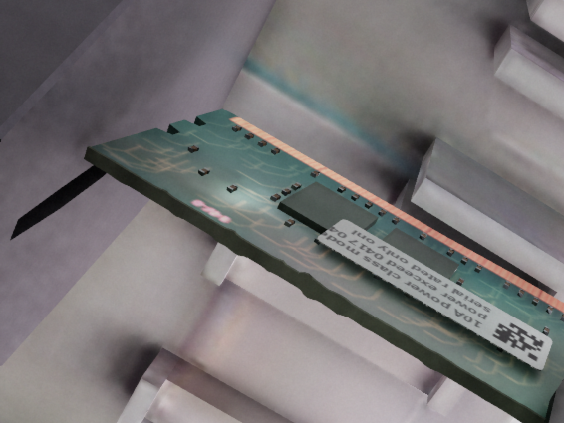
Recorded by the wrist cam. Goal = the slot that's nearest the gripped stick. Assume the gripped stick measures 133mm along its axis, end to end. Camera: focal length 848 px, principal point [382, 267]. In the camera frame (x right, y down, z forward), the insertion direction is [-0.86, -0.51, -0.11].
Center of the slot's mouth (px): [82, 182]
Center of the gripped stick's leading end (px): [162, 129]
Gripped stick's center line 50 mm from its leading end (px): [511, 334]
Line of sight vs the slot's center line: 77°
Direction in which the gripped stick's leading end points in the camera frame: [-0.85, -0.50, 0.13]
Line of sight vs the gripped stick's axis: 66°
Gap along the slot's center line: 4.4 mm
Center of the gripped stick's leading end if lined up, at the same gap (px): [114, 201]
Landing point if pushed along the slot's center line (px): [130, 111]
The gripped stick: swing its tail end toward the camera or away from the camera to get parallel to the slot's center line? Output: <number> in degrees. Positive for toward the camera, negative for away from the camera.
-13
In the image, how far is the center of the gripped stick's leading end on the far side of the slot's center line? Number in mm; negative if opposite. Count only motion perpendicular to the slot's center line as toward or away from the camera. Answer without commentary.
2.3
